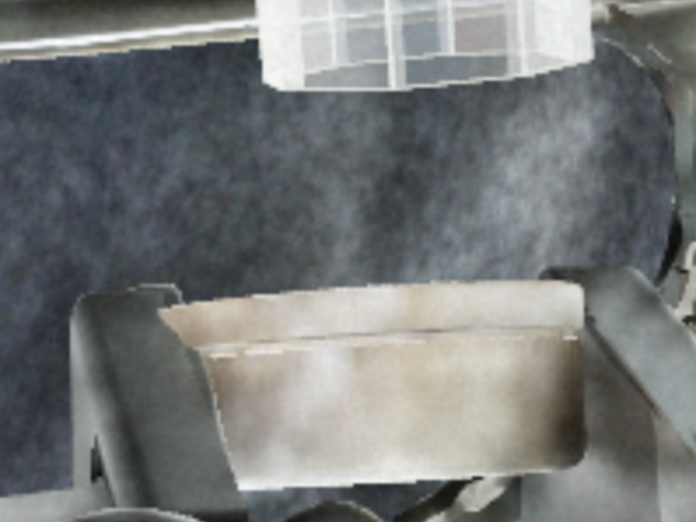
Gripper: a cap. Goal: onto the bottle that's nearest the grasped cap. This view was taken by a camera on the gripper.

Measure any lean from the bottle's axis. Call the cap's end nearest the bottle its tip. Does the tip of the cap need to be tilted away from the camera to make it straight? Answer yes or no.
no
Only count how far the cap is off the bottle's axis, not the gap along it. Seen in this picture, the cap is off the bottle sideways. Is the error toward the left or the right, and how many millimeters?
Toward the left, 5.2 mm
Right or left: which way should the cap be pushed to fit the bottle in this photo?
It should be pushed to the right.
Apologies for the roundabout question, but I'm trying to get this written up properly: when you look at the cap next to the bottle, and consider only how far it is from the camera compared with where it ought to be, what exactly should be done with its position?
Move it farther from the camera
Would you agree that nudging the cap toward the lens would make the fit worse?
Yes
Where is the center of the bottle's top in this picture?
x=424, y=70
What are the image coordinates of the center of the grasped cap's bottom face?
x=363, y=300
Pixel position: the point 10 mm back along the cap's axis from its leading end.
x=374, y=450
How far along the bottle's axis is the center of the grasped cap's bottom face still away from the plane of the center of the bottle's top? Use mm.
13.7 mm
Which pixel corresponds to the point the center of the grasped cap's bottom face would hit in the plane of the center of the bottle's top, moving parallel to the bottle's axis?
x=348, y=96
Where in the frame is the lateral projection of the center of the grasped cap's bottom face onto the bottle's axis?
x=437, y=260
